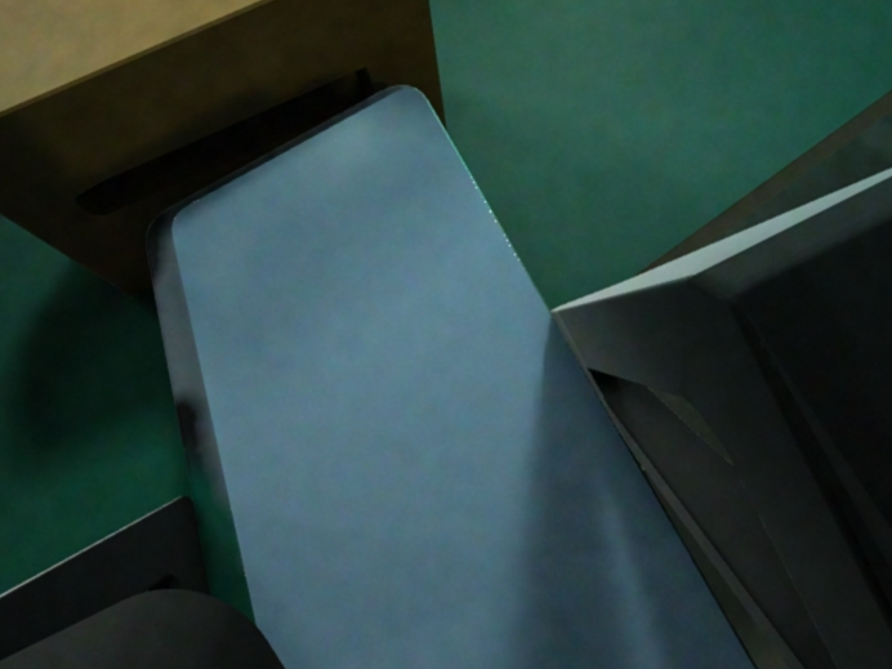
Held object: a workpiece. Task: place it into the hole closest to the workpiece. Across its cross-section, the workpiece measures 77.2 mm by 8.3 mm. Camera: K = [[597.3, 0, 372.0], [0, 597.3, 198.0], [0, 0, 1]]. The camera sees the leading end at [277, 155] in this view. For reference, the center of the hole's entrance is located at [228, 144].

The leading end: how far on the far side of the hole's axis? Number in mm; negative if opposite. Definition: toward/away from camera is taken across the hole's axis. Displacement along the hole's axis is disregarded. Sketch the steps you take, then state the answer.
Leading end at [277, 155], hole at [228, 144]
Gap along the axis ≈ 10.5 mm
Pushed straight in, it lands at [265, 124]
Its miss has a component of 7.7 px nearer to the camera
Scale that way ≈ 2.57 px/mm
Offset = 7.7 / 2.57 = 3.0 mm
Answer: -3.0

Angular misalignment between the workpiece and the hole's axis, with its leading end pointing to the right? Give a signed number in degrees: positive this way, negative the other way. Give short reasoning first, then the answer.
Leading end at [277, 155]
50 mm back along its center line: [342, 335]
If it were straight, that would be at [344, 335]
The difference has a component of 2.0 px to the left
At about 4.91 px/mm, that's 2.0 / 4.91 = 0.4 mm
Its tail end leans asin(0.4 / 50) = 0° that way
Answer: 0

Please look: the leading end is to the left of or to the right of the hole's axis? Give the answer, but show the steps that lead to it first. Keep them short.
Leading end at [277, 155], hole at [228, 144]
Gap along the axis ≈ 10.5 mm
Pushed straight in, it lands at [265, 124]
Its miss has a component of 42.1 px to the right
Scale that way ≈ 3.93 px/mm
Offset = 42.1 / 3.93 = 10.7 mm
Answer: Right

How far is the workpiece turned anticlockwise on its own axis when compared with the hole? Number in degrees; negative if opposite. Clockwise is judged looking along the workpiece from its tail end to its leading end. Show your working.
Across its leading end, its midline runs from [157, 220] to [402, 86]
Matched to the hole, that would run from [146, 211] to [406, 99]
So it's rolled about 8° anticlockwise
Answer: 8

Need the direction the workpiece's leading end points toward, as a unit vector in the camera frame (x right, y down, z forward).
[-0.35, -0.77, 0.53]

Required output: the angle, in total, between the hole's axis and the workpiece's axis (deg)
1°
